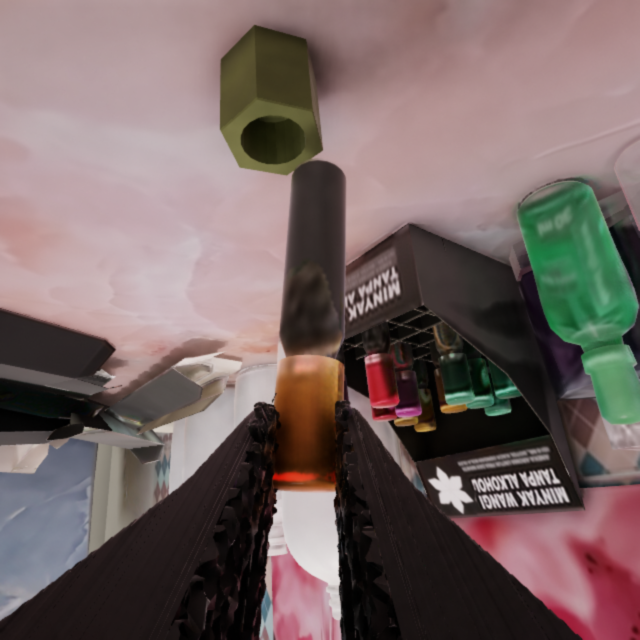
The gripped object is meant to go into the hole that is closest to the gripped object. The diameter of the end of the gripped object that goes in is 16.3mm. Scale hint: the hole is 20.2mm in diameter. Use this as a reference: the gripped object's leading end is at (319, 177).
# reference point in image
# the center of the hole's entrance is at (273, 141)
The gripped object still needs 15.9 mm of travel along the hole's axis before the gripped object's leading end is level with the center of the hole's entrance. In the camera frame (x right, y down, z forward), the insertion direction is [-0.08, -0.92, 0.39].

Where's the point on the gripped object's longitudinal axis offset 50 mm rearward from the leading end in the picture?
(311, 332)

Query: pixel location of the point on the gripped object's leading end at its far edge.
(319, 195)

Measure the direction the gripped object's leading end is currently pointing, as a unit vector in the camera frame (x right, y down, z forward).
[0.04, -0.91, 0.42]

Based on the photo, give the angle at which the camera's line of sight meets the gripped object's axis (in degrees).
48 deg

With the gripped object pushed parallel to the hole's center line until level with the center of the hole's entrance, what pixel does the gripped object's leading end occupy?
(315, 136)

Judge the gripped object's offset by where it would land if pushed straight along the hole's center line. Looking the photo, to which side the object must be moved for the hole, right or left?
Left

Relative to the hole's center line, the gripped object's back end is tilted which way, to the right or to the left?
left

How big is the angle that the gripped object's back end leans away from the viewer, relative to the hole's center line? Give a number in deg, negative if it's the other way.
-2

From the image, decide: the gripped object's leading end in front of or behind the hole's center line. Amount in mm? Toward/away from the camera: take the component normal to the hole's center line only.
in front, 1.1 mm

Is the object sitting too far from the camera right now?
No
